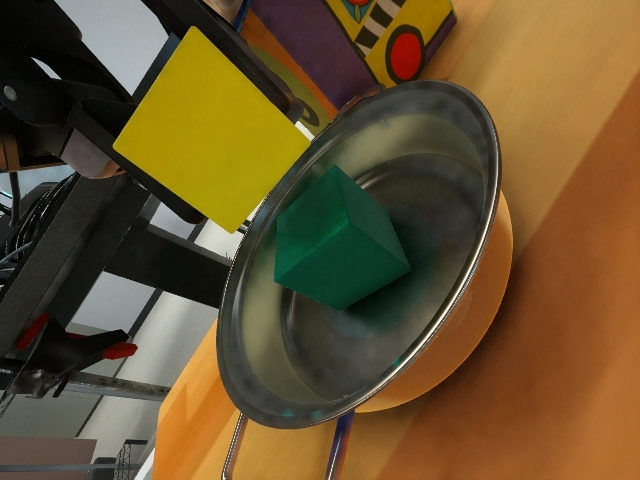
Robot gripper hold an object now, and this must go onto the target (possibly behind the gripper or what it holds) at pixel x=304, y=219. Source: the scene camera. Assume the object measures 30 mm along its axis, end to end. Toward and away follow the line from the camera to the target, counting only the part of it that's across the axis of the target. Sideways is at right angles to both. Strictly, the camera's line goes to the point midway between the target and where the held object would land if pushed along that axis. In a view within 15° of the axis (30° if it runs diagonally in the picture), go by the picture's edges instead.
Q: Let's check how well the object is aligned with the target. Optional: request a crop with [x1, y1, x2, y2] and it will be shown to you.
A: [130, 30, 480, 380]
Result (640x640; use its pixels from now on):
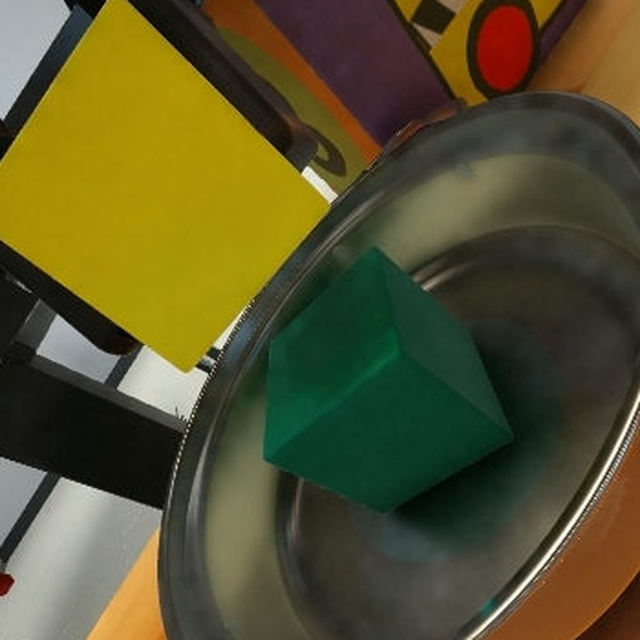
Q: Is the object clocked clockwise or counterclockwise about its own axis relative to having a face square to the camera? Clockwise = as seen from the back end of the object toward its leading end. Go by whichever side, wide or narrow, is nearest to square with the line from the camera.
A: clockwise
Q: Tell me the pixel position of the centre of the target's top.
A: (319, 346)
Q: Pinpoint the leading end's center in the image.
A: (262, 277)
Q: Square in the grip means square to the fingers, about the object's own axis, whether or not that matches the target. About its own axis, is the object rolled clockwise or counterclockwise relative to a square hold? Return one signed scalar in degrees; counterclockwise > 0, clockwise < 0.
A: 10
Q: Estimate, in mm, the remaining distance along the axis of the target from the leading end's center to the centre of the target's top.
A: 14 mm
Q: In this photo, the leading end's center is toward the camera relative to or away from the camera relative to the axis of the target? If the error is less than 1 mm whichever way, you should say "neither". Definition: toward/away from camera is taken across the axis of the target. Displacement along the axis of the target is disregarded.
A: away
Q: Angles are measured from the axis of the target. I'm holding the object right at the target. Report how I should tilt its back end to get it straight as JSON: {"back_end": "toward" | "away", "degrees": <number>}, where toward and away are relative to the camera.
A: {"back_end": "toward", "degrees": 12}
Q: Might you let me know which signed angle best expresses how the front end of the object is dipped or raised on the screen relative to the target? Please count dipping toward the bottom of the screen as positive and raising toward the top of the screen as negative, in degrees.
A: +6°
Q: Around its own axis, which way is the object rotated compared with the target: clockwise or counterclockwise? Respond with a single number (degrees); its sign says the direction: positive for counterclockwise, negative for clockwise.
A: 17
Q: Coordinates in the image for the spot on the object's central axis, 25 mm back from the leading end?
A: (118, 153)
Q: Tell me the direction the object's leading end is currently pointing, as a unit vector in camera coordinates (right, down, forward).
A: [0.72, 0.60, 0.34]
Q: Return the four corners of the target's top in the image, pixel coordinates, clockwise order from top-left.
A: (267, 343), (373, 241), (401, 351), (259, 462)
